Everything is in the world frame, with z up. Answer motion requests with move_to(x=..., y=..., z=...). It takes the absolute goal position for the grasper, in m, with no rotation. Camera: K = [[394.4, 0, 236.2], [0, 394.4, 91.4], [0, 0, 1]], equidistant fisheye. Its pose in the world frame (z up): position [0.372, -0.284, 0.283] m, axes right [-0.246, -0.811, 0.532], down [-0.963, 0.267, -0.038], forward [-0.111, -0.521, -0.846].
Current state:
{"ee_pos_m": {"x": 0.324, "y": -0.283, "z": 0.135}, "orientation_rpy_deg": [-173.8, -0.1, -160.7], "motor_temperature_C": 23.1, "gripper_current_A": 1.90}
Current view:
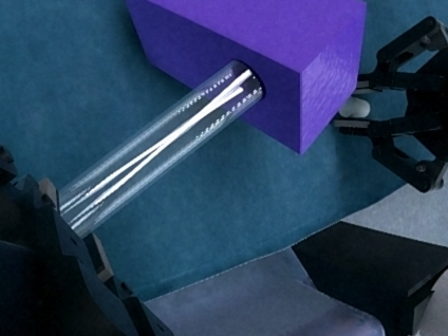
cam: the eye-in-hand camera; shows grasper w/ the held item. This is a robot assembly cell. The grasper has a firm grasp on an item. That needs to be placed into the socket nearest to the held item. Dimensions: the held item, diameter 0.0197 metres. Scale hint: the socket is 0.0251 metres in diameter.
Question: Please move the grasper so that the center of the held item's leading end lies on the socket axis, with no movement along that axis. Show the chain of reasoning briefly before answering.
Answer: Now at {"x": 0.324, "y": -0.283, "z": 0.135}
Move by {"x": -0.004, "y": -0.002, "z": -0.014}
x: 0.324 - 0.004 = 0.320
y: -0.283 - 0.002 = -0.285
z: 0.135 - 0.014 = 0.121
Answer: move_to(x=0.320, y=-0.285, z=0.121)
